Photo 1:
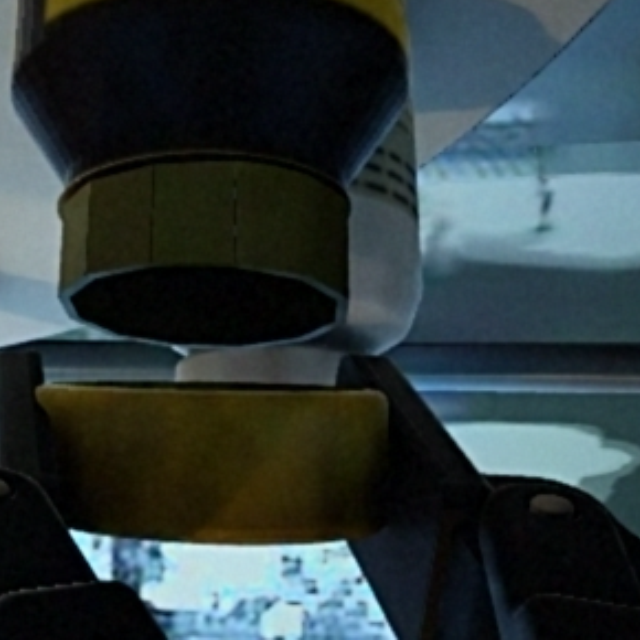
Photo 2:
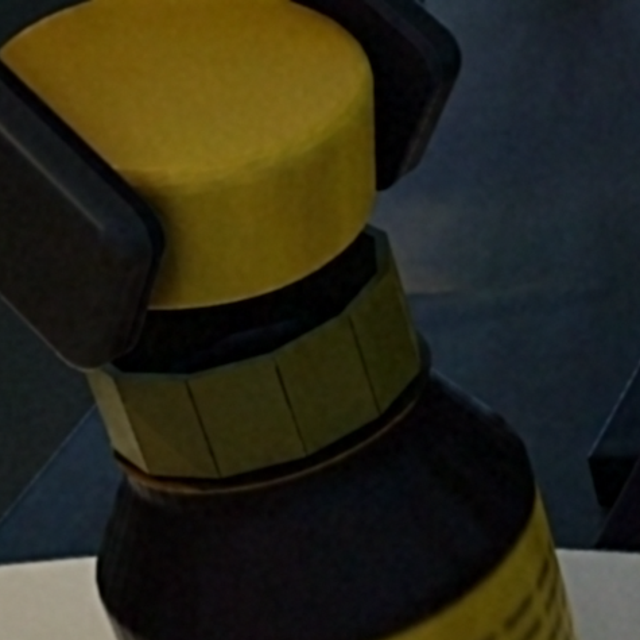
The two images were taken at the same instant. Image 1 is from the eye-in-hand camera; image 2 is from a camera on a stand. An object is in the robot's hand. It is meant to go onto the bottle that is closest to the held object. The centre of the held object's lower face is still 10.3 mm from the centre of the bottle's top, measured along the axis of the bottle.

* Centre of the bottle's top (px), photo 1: (201, 311)
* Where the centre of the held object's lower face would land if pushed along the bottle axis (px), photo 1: (205, 302)
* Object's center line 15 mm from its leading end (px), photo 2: (171, 84)
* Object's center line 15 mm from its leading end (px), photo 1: (203, 509)

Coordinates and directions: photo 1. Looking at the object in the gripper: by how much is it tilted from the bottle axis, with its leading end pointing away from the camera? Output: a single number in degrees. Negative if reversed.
-16

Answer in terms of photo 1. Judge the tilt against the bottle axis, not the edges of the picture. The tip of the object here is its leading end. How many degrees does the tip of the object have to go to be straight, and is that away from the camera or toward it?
16°, away from the camera

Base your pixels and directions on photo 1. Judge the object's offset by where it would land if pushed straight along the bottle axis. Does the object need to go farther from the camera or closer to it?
Farther from the camera, by 3.5 mm.

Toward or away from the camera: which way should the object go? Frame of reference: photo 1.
Away from the camera
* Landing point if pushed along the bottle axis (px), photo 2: (210, 288)
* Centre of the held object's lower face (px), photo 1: (205, 383)
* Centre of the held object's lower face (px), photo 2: (182, 206)
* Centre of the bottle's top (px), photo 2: (232, 291)

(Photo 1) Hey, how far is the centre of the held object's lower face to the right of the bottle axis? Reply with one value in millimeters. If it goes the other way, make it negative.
+0.5
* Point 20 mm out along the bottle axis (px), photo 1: (199, 469)
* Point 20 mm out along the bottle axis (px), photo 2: (177, 127)

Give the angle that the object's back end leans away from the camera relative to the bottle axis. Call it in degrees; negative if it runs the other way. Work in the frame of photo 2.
-11
